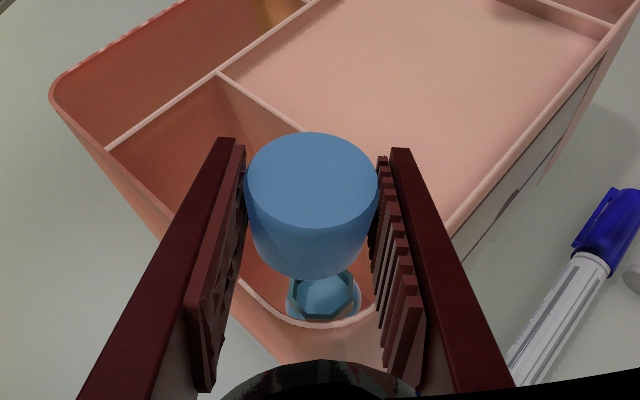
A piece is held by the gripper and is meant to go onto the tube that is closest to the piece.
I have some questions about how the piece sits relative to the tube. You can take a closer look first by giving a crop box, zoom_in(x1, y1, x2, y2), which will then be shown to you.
zoom_in(170, 130, 420, 380)
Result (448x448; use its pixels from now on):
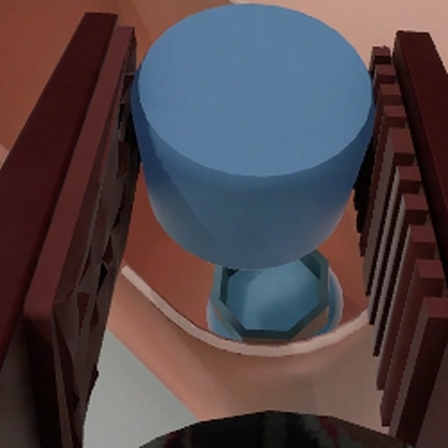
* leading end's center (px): (247, 189)
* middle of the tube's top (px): (270, 281)
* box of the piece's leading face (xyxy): [150, 116, 343, 275]
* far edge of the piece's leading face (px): (232, 116)
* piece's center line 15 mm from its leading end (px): (253, 116)
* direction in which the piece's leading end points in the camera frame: [-0.06, 0.64, 0.77]
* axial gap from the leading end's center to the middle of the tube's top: 33.3 mm
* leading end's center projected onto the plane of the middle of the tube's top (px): (266, 284)

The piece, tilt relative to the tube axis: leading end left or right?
left

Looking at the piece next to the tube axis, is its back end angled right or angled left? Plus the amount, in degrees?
8.9° right

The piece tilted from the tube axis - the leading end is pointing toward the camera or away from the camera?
toward
